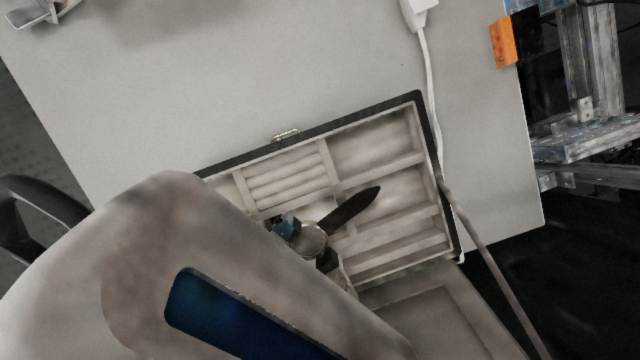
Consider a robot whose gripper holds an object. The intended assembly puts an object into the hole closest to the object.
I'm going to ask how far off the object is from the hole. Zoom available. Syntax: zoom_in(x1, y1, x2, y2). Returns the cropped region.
zoom_in(210, 160, 390, 340)
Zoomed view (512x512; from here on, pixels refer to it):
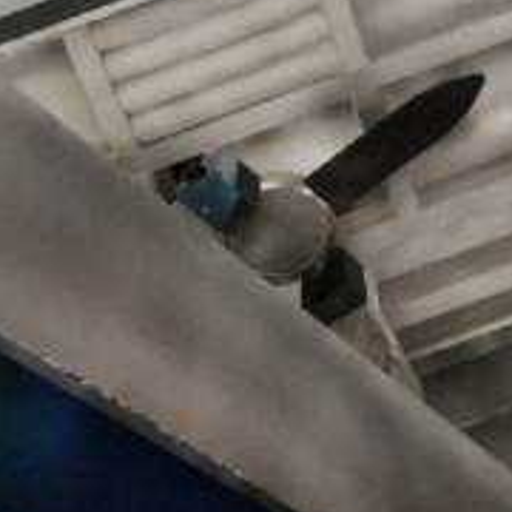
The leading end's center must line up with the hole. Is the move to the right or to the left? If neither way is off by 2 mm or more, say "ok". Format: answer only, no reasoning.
ok
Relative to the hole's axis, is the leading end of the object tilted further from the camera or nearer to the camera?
Nearer
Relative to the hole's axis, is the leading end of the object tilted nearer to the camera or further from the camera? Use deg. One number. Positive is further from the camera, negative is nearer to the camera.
-15
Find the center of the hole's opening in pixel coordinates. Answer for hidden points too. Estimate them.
[277, 196]
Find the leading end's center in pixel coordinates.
[277, 214]
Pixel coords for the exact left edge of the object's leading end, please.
[221, 214]
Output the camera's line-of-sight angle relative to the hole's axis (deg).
23°
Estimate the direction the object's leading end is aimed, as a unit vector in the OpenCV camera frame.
[-0.05, -0.41, 0.91]
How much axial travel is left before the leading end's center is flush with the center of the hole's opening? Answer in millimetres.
11.1 mm
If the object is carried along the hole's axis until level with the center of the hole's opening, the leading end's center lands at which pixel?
[278, 199]
